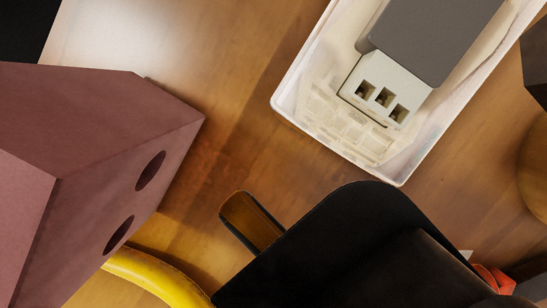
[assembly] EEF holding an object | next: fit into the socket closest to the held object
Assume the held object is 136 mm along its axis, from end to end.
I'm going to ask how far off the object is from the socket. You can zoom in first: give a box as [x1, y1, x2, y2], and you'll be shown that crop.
[110, 40, 360, 290]
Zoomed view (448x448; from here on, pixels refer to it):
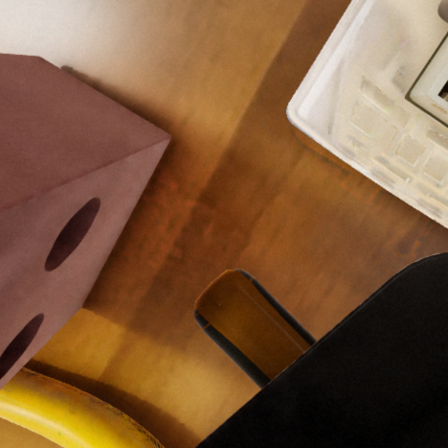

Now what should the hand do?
Swing the object's rear end 15.2° up in the image, pivoting on its leading end. Shift the object 4.7 mm down in the image and 1.4 mm towards the camera. Then slide it straight in.
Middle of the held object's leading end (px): (209, 283)
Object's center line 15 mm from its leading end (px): (256, 330)
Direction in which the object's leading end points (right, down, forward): [-0.69, -0.72, -0.07]
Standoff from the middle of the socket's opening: 30.0 mm
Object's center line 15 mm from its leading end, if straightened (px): (266, 316)
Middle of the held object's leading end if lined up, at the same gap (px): (198, 303)
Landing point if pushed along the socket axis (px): (88, 215)
